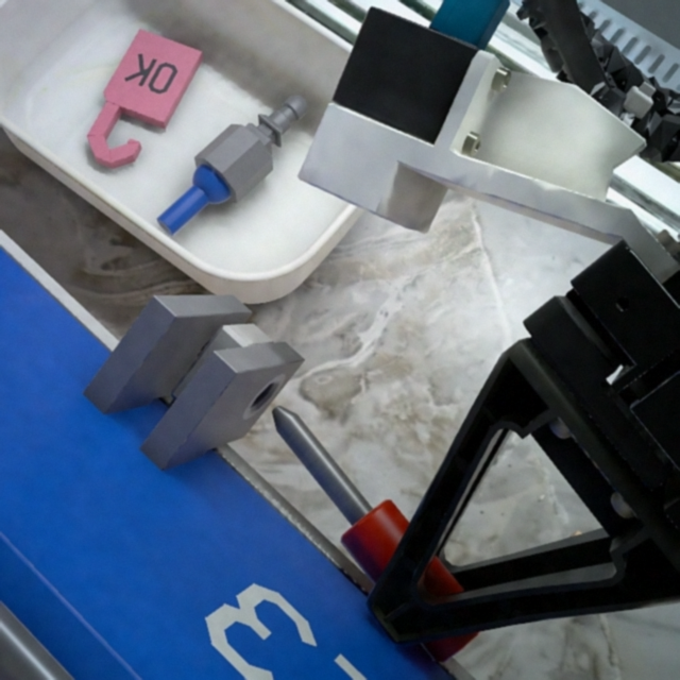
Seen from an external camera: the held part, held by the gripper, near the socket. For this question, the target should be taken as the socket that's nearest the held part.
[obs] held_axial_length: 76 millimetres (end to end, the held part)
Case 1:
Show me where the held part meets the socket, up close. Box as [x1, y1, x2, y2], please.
[230, 340, 380, 490]
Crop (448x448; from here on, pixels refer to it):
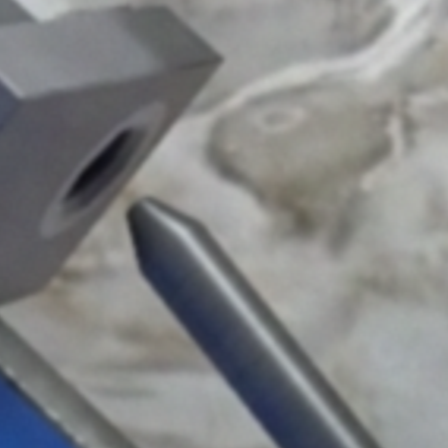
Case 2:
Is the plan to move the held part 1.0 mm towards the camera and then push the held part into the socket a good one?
Not yet. That move goes the wrong way. Swing the held part's rear end 8° up in the image and 2° towards the camera, pivoting on its leading end. Move the held part 1.0 mm away from the camera. Then guide it straight in.
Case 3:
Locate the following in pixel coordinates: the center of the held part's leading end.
(136, 203)
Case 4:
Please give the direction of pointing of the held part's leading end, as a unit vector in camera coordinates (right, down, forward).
[-0.63, -0.76, 0.18]
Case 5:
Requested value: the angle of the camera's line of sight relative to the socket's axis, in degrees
77°
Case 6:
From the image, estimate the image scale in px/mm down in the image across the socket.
11.3
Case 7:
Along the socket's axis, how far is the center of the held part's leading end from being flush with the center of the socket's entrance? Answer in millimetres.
4.6 mm
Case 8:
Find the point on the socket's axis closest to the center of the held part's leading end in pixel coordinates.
(139, 203)
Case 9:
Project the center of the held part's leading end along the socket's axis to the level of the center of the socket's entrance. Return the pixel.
(99, 169)
